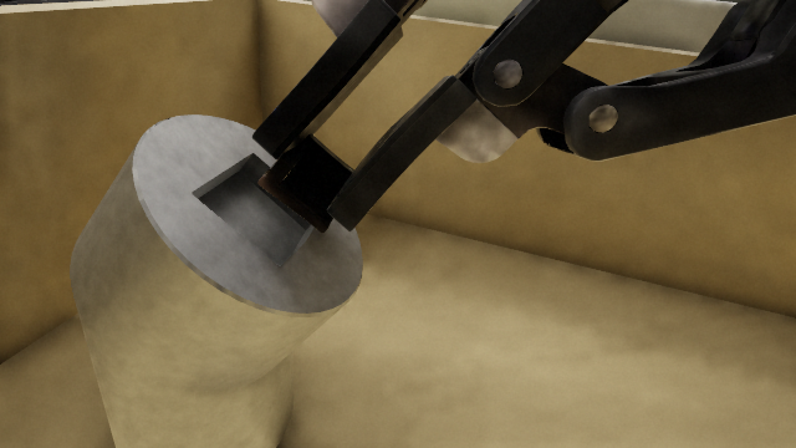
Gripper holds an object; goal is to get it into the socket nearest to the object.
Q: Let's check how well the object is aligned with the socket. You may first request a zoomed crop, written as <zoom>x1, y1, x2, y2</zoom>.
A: <zoom>70, 70, 380, 380</zoom>
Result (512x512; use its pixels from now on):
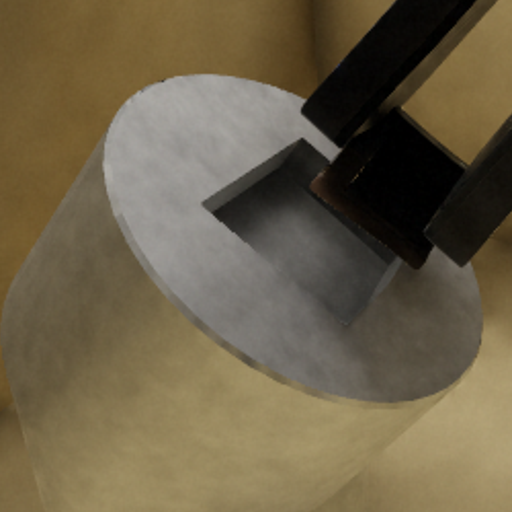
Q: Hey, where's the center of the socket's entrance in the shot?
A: (324, 225)
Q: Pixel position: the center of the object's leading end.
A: (378, 208)
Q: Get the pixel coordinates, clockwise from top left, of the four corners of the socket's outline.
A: (199, 203), (302, 136), (420, 242), (349, 332)
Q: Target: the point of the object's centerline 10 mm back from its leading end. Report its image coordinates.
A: (425, 154)
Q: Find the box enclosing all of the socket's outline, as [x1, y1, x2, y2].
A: [199, 136, 420, 332]
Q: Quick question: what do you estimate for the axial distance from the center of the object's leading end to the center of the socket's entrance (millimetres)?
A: 4.5 mm
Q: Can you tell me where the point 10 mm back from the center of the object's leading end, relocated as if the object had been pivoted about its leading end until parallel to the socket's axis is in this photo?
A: (422, 159)
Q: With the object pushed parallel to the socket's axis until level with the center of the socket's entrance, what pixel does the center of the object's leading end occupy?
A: (360, 229)
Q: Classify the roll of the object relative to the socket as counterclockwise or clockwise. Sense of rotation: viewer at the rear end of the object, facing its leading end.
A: Counterclockwise
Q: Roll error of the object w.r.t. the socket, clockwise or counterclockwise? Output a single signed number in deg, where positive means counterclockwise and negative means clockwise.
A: 6
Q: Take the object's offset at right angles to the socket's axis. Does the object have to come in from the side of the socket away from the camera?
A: Yes
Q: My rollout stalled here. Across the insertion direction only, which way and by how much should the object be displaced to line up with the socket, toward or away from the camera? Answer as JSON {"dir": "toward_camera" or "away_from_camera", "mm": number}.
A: {"dir": "toward_camera", "mm": 4.9}
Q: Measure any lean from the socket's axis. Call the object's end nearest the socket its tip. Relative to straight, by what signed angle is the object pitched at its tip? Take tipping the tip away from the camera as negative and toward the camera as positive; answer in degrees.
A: +12°
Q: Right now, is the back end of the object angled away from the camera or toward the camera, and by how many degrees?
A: Away from the camera, 12 degrees
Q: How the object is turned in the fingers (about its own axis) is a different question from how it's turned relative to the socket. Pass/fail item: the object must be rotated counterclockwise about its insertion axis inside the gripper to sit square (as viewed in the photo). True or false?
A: False
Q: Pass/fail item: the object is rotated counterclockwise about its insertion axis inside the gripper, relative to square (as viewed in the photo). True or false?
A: True
